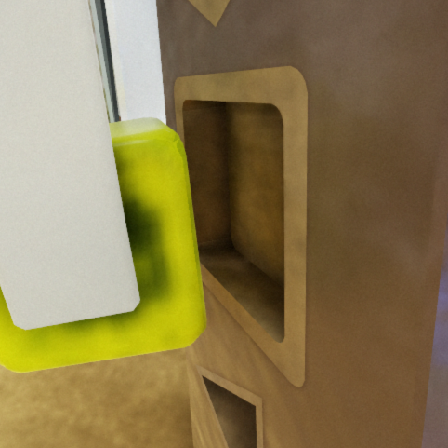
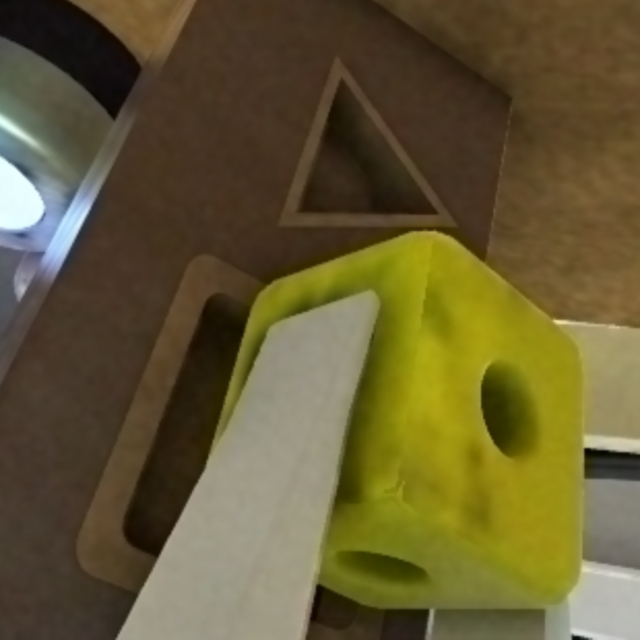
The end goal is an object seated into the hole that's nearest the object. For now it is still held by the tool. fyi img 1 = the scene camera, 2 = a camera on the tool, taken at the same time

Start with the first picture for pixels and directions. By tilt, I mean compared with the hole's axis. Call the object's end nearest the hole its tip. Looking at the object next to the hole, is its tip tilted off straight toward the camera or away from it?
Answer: Its tip is tilted off toward the camera.

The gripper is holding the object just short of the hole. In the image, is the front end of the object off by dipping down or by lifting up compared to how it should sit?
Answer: down

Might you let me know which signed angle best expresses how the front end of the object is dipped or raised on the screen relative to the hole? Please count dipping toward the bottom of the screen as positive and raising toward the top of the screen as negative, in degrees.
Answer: +1.5°
